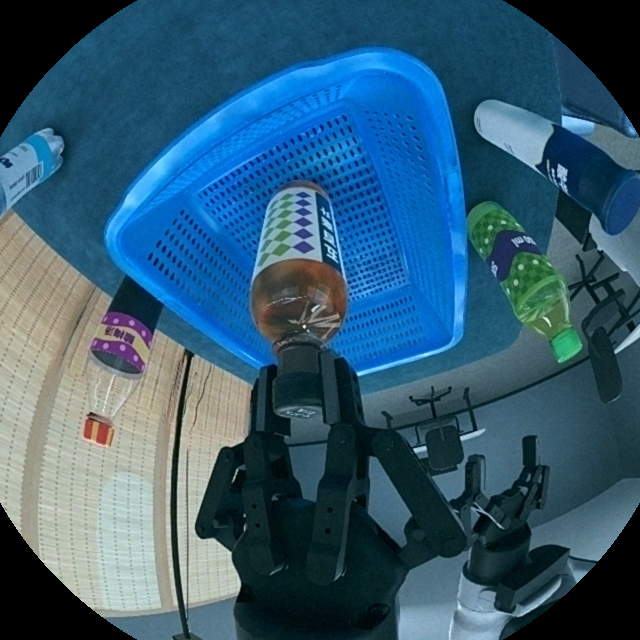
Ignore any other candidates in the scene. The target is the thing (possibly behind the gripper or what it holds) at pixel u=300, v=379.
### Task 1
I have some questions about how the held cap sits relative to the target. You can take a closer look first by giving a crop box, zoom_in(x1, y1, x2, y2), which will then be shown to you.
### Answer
zoom_in(250, 340, 350, 440)
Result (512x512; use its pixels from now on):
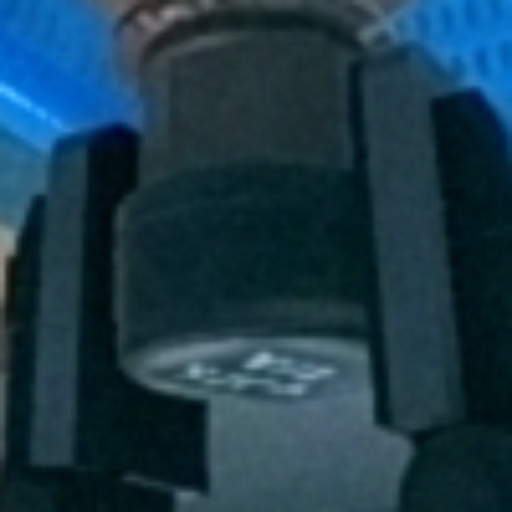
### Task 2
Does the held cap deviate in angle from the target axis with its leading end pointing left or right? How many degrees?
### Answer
0°
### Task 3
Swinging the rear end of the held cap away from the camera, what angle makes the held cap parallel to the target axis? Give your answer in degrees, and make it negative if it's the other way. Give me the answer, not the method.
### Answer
-1
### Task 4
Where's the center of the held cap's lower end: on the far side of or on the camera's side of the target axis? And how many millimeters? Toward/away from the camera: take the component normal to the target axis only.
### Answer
Camera's side, 3.3 mm
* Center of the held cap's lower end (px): [264, 218]
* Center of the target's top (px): [256, 204]
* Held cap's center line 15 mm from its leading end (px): [269, 360]
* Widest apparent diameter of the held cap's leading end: 295 px
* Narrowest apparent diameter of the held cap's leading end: 106 px
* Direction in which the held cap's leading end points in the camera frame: [-0.06, -0.82, 0.57]
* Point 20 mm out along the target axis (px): [261, 388]
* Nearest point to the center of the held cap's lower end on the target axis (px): [257, 230]
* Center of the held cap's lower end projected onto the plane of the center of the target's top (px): [264, 191]
